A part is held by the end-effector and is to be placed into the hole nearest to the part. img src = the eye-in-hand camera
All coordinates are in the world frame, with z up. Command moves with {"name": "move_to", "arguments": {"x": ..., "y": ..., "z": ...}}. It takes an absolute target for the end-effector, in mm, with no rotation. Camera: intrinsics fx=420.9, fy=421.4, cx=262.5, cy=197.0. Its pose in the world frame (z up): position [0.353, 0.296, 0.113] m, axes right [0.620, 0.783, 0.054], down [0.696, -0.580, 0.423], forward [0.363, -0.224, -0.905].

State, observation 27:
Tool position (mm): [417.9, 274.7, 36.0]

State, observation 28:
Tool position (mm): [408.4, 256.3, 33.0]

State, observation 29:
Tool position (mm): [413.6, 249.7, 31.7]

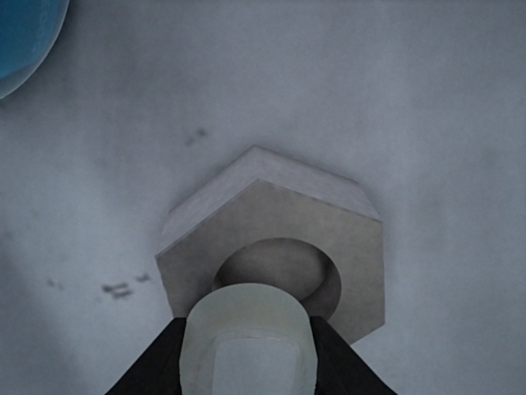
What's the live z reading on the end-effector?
31.7

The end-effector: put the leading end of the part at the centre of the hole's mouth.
{"name": "move_to", "arguments": {"x": 412.2, "y": 260.6, "z": 26.6}}

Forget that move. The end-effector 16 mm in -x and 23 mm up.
{"name": "move_to", "arguments": {"x": 397.6, "y": 249.7, "z": 54.7}}
